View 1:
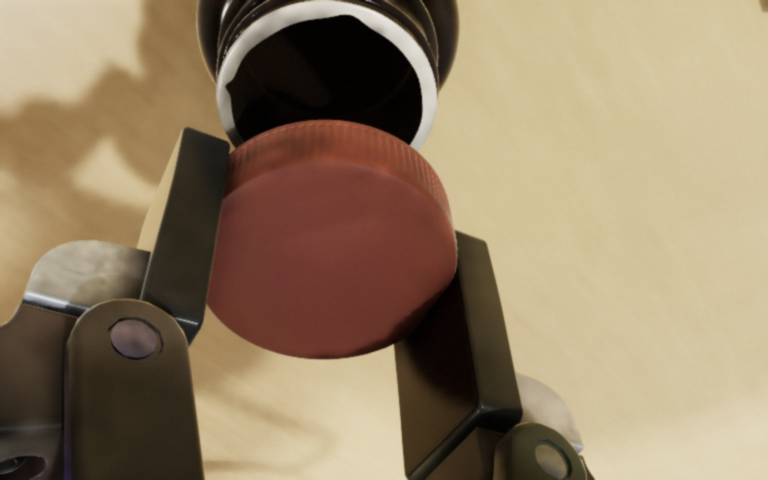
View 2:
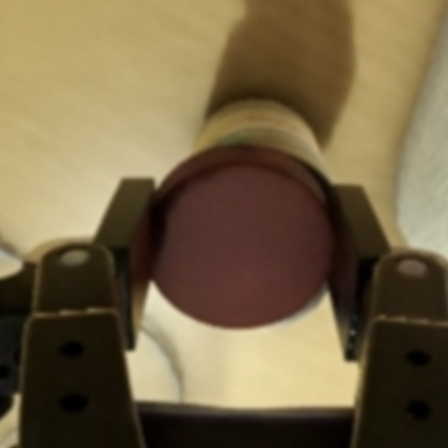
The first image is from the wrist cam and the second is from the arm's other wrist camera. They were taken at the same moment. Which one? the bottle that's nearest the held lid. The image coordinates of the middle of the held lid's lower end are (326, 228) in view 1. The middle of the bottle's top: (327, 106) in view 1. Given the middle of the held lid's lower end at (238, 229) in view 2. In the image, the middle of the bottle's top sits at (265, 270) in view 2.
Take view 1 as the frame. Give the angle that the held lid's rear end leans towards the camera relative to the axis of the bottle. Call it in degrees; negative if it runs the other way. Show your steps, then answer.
If it were straight, the held lid would be seen about 41° from end-on
It's seen about 38° from end-on
Its rear end leans 41 - 38 = 3° towards the camera, so its leading end points away from the camera
Answer: 3
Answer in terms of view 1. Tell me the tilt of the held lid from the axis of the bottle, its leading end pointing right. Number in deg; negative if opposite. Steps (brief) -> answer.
Leading end at (326, 228)
10 mm back along its center line: (326, 268)
If it were straight, that would be at (324, 270)
The difference has a component of 1.7 px right
At about 6.49 px/mm, that's 1.7 / 6.49 = 0.3 mm
Its rear end leans asin(0.3 / 10) = 2° that way, so its leading end points left
Answer: -2
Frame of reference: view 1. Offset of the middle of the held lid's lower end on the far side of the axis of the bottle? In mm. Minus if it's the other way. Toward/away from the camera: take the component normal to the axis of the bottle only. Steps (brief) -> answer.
View 1: leading end at (326, 228), bottle at (327, 106)
View 2: leading end at (238, 229), bottle at (265, 270)
Let g be the gap along the axis, d the offset away from view 1's camera, and s the offset to the right in view 1
s ≈ 0.3 mm
In view 1 it looks 19.7 mm out along the axis: 0.54 g + 0.84 d = 19.7
In view 2 it looks -9.7 mm out along the axis: 0.48 g - 0.84 d + 0.24 s = -9.7
Solving: g = 9.7 mm, d = 17.2 mm
Answer: 17.2
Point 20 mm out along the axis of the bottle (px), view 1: (325, 184)
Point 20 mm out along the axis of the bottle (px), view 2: (269, 314)
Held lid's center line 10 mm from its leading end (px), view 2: (239, 252)
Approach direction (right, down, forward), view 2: [-0.02, -0.35, 0.94]
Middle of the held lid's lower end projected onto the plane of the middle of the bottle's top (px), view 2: (238, 212)
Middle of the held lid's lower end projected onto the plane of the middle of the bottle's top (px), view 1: (327, 191)
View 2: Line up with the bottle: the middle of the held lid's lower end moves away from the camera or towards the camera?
Away
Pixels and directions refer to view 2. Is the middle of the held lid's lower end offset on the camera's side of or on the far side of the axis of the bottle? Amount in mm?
Camera's side, 16.2 mm
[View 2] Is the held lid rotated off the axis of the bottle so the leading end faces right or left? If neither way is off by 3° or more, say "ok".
ok
